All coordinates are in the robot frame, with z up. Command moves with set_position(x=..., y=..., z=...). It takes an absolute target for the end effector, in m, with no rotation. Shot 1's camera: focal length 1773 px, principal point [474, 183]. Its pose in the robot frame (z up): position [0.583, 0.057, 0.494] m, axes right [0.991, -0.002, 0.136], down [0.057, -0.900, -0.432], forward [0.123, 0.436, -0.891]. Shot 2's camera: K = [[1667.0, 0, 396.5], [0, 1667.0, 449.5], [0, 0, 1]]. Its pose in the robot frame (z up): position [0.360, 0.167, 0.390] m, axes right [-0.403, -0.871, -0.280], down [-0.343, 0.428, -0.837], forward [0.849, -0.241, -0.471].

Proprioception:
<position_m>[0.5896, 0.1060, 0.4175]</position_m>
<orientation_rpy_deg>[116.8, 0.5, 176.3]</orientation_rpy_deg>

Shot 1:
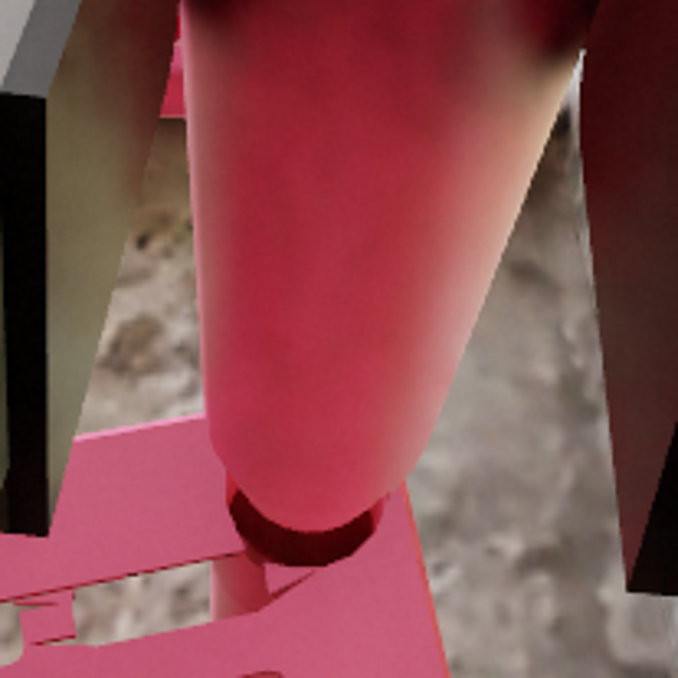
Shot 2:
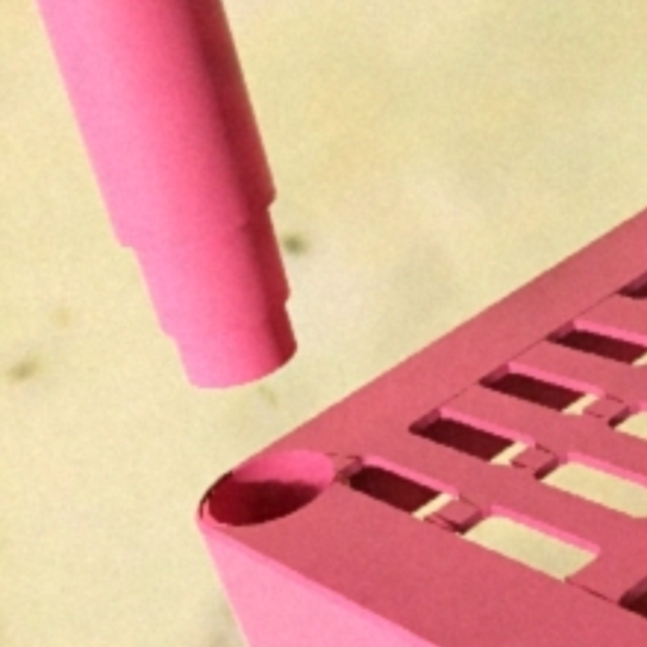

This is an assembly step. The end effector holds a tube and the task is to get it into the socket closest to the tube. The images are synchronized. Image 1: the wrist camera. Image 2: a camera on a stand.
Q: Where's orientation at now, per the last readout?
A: [116.8, 0.5, 176.3]
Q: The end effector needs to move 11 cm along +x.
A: set_position(x=0.6996, y=0.1060, z=0.4175)
